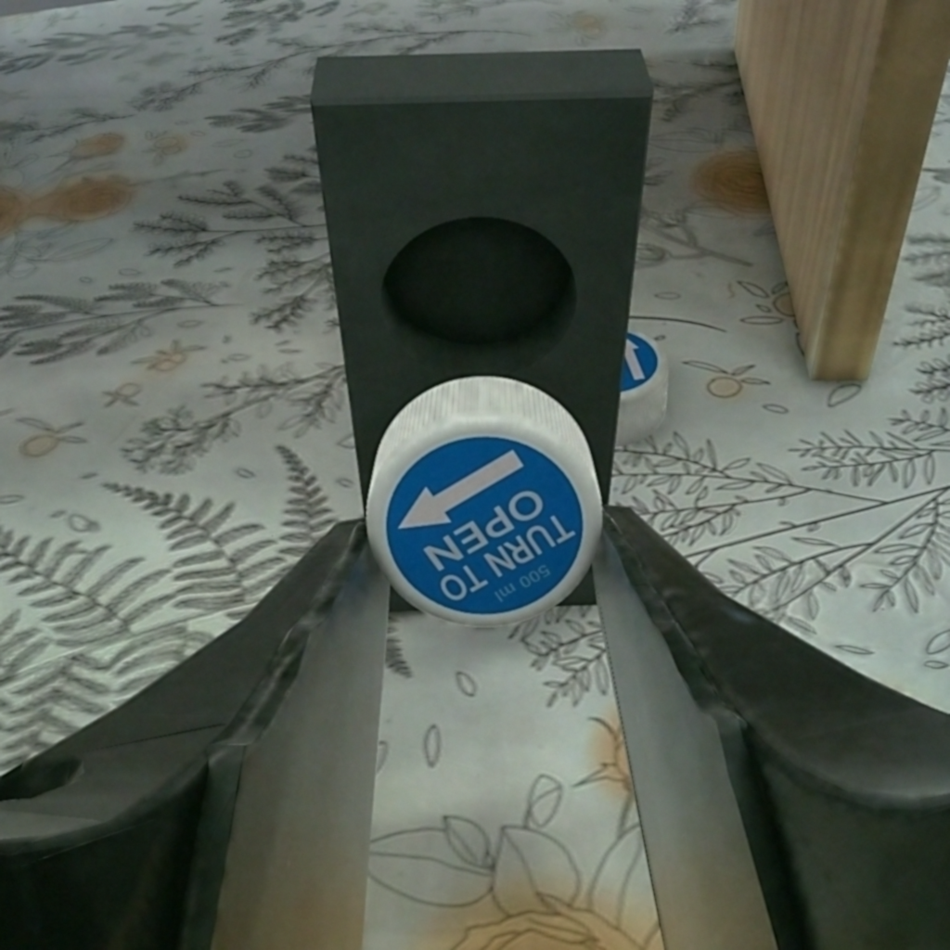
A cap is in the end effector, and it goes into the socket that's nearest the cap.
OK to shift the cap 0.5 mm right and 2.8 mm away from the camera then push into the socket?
No. That move goes the wrong way. Swing the cap's tail end 22.5° away from the camera, pivoting on its leading end. Move the cap 0.5 mm right and 2.8 mm toward the camera. Then guide it straight in.
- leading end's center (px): (483, 479)
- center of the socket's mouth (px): (478, 302)
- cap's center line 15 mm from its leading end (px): (484, 526)
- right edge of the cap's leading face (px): (592, 475)
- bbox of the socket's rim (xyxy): [380, 216, 576, 378]
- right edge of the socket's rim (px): (576, 298)
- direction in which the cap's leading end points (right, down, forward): [0.00, -0.39, 0.92]
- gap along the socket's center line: 37.0 mm
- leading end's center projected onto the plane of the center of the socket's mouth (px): (476, 317)
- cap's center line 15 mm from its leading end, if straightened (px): (487, 563)
